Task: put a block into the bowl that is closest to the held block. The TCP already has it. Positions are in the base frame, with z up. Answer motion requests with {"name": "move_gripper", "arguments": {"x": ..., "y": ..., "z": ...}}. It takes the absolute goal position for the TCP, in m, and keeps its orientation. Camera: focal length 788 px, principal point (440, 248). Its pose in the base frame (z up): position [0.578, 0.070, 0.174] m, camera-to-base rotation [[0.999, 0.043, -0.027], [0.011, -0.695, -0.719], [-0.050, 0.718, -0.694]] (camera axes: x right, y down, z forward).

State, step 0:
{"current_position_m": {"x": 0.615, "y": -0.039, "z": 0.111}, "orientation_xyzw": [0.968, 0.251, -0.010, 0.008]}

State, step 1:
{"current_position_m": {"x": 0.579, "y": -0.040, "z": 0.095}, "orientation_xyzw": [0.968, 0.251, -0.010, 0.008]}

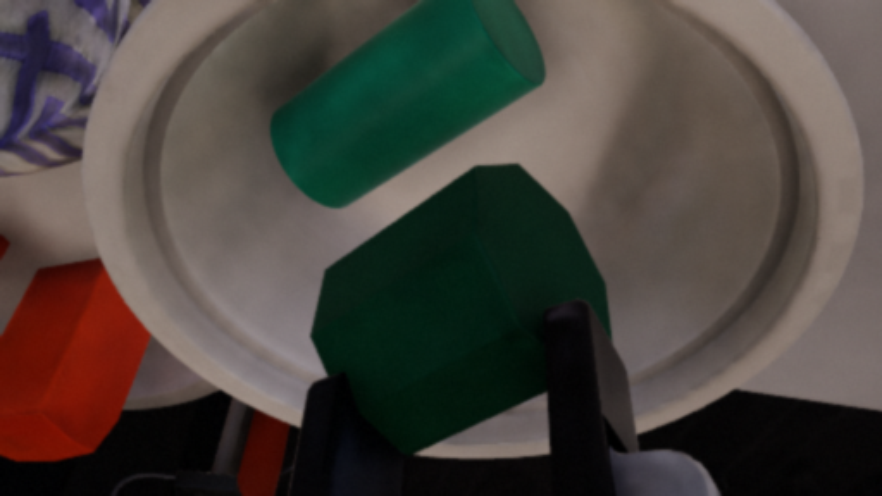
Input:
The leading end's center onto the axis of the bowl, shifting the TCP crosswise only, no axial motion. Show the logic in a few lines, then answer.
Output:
Now at {"x": 0.579, "y": -0.040, "z": 0.095}
Move by {"x": 0.000, "y": -0.012, "z": 0.000}
x: 0.579 + 0.000 = 0.579
y: -0.040 - 0.012 = -0.052
z: 0.095 + 0.000 = 0.095
=> {"name": "move_gripper", "arguments": {"x": 0.579, "y": -0.052, "z": 0.095}}
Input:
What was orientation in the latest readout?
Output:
[0.968, 0.251, -0.010, 0.008]
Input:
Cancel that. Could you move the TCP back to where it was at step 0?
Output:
{"name": "move_gripper", "arguments": {"x": 0.615, "y": -0.039, "z": 0.111}}
